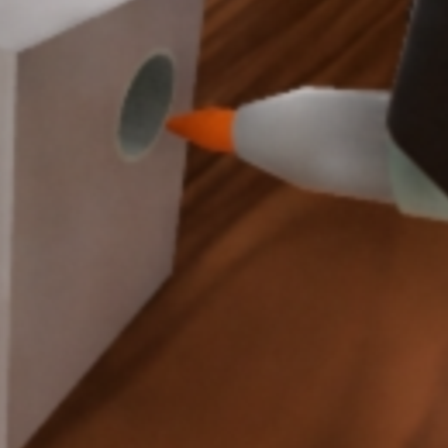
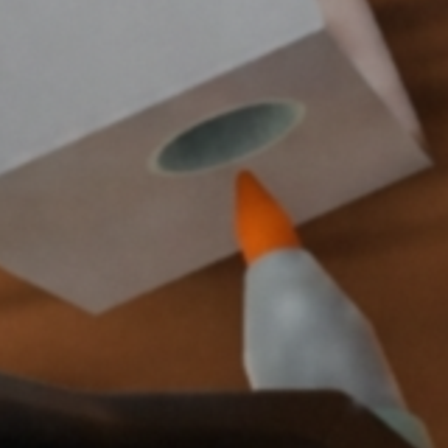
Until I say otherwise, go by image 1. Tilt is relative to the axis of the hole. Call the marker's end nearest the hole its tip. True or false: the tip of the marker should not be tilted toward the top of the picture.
False
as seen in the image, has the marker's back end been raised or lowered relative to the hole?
it's been raised.
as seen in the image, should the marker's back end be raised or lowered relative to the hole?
it should be lowered.
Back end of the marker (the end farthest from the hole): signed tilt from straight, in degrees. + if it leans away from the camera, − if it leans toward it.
-6.5°
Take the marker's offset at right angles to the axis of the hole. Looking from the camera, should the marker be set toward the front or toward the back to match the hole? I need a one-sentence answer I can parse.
It should be set toward the front.
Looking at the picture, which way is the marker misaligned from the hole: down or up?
Down
